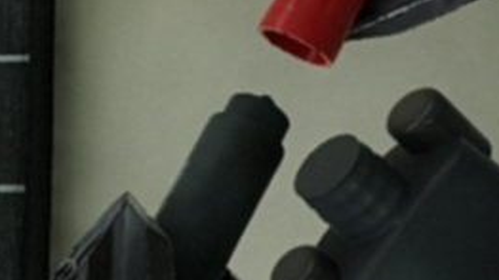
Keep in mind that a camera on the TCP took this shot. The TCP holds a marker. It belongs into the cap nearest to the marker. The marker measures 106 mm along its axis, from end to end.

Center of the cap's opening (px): (294, 47)
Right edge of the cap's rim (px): (326, 63)
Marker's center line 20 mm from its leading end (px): (231, 165)
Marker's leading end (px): (268, 96)
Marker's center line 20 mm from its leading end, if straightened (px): (228, 172)
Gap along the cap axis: 1.28 cm
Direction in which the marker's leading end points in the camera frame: [0.47, -0.79, 0.39]
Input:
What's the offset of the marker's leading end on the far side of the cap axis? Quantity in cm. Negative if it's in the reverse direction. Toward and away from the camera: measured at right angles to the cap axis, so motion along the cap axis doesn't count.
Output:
0.07
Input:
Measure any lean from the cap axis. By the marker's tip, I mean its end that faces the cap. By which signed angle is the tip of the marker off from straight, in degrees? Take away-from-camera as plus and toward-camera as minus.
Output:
+20°
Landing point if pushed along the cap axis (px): (294, 48)
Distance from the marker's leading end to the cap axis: 0.07 cm
